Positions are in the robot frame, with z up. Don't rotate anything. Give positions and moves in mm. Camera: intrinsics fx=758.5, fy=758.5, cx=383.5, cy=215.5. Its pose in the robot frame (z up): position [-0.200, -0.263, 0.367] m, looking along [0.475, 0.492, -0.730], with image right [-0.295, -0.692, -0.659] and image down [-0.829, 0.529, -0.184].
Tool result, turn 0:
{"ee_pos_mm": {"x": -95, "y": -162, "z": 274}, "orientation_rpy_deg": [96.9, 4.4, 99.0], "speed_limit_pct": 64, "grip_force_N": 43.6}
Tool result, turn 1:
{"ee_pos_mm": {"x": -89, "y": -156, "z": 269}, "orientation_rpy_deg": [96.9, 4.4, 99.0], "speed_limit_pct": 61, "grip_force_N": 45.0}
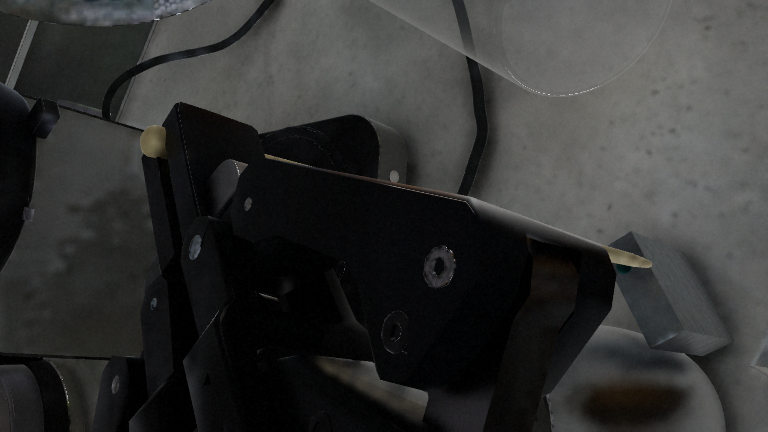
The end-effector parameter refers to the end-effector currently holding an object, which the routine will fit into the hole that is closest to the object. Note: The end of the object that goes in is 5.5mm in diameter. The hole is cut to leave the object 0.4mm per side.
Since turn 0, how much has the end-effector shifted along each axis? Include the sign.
{"x": 6, "y": 6, "z": -5}
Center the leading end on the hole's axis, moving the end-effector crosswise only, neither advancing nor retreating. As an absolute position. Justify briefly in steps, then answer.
Now at {"x": -89, "y": -156, "z": 269}
Move by {"x": 5, "y": 10, "z": 0}
x: -89 + 5 = -84
y: -156 + 10 = -146
z: 269 + 0 = 269
Answer: {"x": -84, "y": -146, "z": 269}
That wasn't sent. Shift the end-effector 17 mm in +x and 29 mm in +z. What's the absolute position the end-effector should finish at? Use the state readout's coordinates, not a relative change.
{"x": -72, "y": -156, "z": 298}
